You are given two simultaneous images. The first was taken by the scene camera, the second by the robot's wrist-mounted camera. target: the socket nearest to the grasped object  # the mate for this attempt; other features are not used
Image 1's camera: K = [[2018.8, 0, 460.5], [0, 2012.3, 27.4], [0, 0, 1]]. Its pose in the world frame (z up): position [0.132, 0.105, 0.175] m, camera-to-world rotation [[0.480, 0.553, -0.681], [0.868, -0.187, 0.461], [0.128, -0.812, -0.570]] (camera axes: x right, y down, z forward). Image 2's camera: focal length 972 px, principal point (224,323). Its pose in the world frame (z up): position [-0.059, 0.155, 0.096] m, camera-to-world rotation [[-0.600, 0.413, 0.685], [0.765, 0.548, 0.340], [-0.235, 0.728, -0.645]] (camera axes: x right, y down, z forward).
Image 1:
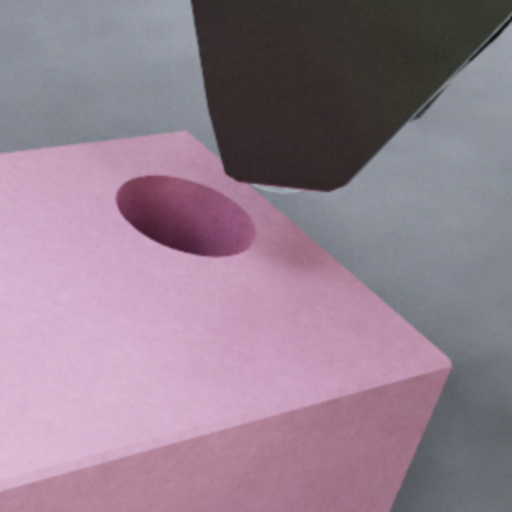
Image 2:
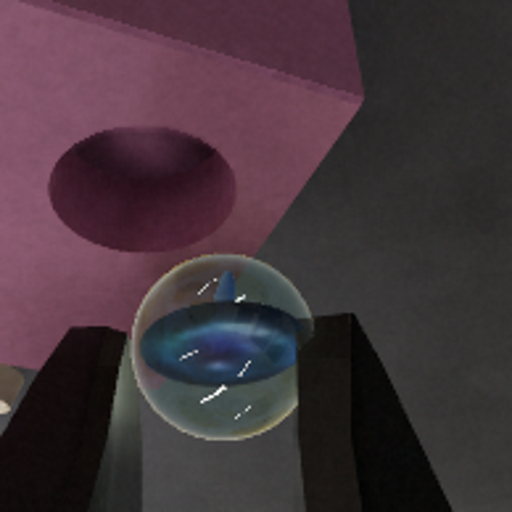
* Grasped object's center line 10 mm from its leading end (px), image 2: (226,383)
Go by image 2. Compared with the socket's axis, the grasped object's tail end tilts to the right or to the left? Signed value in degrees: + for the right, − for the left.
1
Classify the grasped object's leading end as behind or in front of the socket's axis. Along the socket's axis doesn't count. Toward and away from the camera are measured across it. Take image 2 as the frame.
Behind
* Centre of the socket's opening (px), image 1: (186,215)
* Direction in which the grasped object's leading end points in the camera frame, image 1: [-0.38, 0.85, 0.36]
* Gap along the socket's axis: 4.4 mm
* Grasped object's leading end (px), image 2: (219,270)
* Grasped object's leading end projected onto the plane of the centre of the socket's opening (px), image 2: (216,227)
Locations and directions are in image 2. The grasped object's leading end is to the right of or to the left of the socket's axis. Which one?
Right
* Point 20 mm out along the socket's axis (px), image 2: (143,424)
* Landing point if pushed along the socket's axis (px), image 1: (247,216)
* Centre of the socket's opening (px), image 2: (143,194)
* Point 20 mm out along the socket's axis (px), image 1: (249,42)
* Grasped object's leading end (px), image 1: (261,180)
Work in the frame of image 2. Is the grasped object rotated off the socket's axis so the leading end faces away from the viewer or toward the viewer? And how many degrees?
Toward, 2°
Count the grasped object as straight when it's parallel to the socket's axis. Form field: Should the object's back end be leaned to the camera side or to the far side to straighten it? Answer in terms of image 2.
The back end should be leaned 2° to the camera side.
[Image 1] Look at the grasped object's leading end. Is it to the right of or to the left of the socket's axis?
Right
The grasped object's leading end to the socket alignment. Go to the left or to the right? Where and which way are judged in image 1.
Left
